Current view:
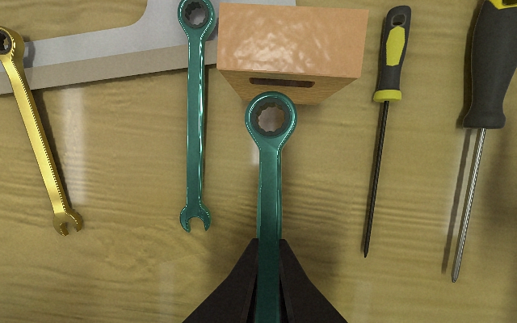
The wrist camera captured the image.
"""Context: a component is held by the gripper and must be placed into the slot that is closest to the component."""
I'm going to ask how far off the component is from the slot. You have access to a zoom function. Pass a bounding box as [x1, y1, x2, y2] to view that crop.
[100, 30, 360, 290]
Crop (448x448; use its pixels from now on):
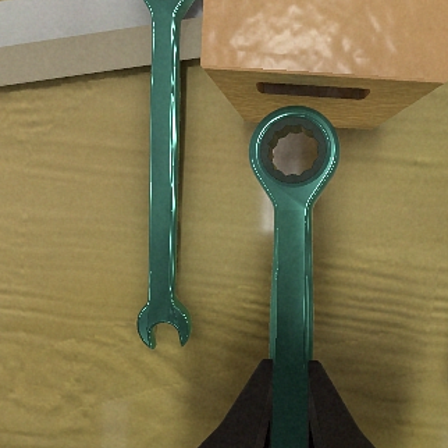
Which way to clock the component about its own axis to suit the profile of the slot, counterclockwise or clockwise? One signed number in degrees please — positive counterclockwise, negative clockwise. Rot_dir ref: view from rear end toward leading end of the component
-7
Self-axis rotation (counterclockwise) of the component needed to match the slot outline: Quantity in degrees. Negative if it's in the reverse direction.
-7
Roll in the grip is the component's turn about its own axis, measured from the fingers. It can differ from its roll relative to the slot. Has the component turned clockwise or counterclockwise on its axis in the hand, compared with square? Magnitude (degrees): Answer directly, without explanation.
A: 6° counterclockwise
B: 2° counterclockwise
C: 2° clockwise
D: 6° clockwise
A
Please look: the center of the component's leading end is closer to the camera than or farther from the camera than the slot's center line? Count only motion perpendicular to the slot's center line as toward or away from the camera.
farther
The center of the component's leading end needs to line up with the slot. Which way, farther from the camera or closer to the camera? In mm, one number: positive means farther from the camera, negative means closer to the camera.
-3.4
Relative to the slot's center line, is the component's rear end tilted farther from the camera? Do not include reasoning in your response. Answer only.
no
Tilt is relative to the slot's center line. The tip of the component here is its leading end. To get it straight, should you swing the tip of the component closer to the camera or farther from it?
closer
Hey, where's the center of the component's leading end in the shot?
(295, 108)
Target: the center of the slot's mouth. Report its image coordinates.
(312, 91)
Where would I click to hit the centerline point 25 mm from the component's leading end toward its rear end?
(293, 196)
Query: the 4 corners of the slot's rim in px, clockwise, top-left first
(254, 81), (373, 89), (363, 100), (258, 93)
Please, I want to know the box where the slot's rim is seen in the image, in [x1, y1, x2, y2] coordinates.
[254, 81, 373, 100]
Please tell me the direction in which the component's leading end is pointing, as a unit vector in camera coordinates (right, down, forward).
[0.02, -1.00, 0.02]
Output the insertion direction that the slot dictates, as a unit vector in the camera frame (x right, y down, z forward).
[0.07, -0.99, -0.12]
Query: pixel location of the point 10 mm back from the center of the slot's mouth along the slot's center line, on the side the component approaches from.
(309, 129)
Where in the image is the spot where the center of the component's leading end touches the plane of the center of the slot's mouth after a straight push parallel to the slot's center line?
(296, 93)
